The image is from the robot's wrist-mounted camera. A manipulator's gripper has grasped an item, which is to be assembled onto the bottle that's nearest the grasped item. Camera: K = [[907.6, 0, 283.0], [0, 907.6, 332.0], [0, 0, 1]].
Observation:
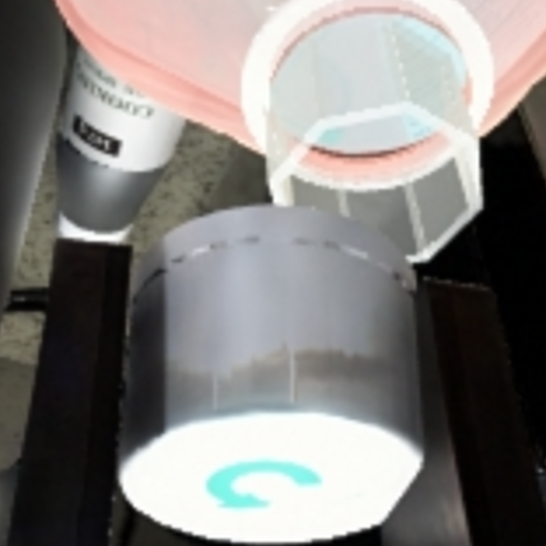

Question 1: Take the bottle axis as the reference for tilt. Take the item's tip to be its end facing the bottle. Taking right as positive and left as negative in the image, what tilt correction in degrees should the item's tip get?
-3°
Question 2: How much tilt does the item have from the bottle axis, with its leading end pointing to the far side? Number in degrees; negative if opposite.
-7
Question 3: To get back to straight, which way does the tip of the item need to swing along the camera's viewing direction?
Away from the camera
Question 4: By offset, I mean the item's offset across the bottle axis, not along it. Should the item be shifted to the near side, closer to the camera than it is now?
Yes
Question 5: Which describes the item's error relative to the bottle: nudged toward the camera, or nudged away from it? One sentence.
It's nudged away from the camera.
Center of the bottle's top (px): (376, 194)
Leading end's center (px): (275, 296)
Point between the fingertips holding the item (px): (263, 321)
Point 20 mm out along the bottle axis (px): (400, 323)
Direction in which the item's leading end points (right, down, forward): [-0.01, -0.83, 0.56]
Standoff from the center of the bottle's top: 11 mm
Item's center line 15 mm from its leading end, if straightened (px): (281, 405)
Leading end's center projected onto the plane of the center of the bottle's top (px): (271, 230)
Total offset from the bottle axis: 13 mm
